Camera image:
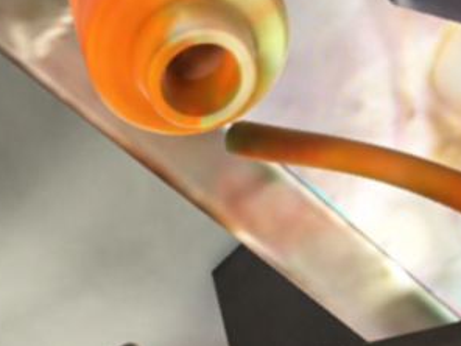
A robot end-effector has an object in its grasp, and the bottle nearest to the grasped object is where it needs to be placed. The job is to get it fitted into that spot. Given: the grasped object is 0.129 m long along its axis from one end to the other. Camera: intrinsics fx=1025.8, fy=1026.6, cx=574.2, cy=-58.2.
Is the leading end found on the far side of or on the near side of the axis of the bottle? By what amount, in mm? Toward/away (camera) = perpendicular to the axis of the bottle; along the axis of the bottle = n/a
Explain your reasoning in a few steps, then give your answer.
Leading end at [238, 137], bottle at [202, 79]
Gap along the axis ≈ 11.7 mm
Pushed straight in, it lands at [229, 112]
Its miss has a component of 39.6 px to the far side
Scale that way ≈ 4.68 px/mm
Offset = 39.6 / 4.68 = 8.5 mm
Answer: Far side, 8.5 mm

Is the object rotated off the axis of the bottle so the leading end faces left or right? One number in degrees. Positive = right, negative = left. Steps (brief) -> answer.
Leading end at [238, 137]
50 mm back along its center line: [426, 192]
If it were straight, that would be at [290, 287]
The difference has a component of 161.2 px right
At about 6.91 px/mm, that's 161.2 / 6.91 = 23.3 mm
Its back end leans asin(23.3 / 50) = 28° that way, so its leading end points left
Answer: -28

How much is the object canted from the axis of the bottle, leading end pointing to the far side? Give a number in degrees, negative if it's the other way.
3

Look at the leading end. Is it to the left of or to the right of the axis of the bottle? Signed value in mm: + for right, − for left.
2.8

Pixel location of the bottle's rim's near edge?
[191, 45]

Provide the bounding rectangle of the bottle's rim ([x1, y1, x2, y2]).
[162, 43, 241, 114]

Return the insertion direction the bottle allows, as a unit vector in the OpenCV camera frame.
[-0.43, -0.27, 0.86]
